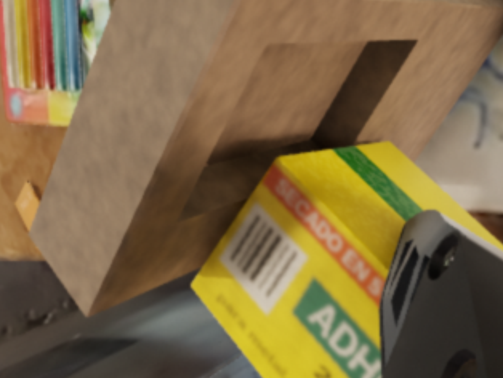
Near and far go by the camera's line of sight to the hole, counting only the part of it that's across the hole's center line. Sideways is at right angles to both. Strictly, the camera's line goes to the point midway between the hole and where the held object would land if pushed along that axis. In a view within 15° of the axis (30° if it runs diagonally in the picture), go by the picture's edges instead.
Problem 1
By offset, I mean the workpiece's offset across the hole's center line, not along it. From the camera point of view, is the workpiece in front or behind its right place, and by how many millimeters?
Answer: Behind, 30 mm

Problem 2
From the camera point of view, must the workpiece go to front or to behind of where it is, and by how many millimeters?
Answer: To front, 30 mm

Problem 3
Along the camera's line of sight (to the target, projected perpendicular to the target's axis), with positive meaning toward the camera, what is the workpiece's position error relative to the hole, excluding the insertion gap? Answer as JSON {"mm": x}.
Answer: {"mm": -30}

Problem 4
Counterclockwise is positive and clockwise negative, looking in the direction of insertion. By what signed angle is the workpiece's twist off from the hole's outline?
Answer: -7°

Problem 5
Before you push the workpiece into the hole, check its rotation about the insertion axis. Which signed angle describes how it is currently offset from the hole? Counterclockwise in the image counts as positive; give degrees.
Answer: -7°

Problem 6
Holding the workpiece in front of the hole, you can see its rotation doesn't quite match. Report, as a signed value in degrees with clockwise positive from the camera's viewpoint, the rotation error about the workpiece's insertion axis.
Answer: +7 degrees

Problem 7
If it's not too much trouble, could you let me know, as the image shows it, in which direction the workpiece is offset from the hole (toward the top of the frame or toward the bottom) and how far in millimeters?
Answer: Toward the bottom of the frame, 17 mm

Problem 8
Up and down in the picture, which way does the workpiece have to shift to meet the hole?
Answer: Up

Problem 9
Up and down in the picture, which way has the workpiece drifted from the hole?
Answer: Down
